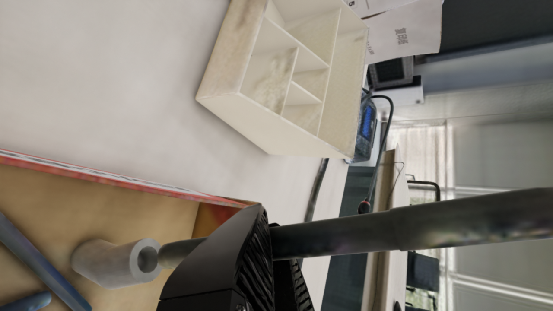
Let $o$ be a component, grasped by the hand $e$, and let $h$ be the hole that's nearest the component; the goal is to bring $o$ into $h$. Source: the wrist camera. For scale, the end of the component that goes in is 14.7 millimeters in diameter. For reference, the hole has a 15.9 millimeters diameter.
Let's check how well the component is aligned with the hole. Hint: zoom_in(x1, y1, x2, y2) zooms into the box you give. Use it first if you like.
zoom_in(100, 201, 210, 311)
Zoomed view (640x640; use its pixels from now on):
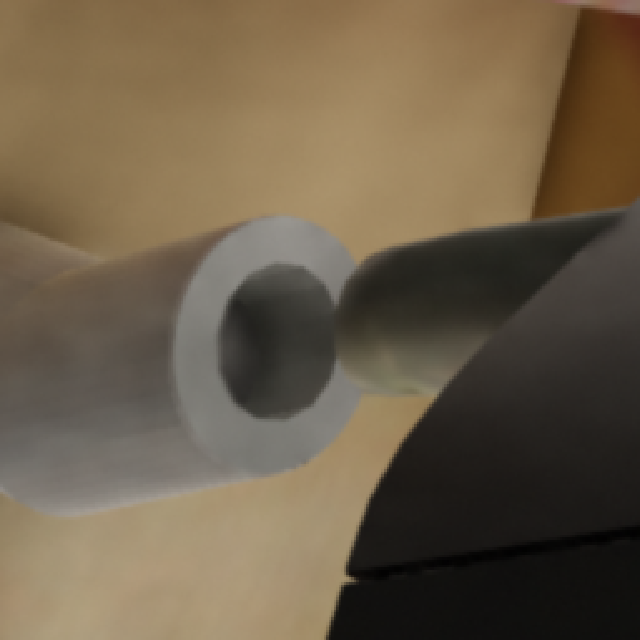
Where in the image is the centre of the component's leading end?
[380, 321]
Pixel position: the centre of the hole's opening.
[281, 340]
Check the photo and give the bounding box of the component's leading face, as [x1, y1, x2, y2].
[322, 249, 434, 395]
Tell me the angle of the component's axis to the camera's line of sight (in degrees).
41°
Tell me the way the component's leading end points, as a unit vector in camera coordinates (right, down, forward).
[-0.89, 0.24, 0.39]
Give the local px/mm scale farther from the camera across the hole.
8.0
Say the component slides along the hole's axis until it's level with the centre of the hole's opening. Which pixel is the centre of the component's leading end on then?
[224, 359]
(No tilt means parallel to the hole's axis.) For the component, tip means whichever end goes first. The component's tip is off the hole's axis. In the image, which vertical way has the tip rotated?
Up
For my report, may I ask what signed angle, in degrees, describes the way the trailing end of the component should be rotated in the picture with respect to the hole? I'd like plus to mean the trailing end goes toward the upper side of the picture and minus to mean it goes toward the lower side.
+5°
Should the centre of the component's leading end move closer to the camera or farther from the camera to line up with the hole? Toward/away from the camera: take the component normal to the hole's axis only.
farther
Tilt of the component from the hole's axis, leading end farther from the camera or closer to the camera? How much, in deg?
farther, 4°
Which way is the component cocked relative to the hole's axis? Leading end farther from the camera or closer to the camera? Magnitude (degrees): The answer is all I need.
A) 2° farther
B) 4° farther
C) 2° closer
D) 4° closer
B
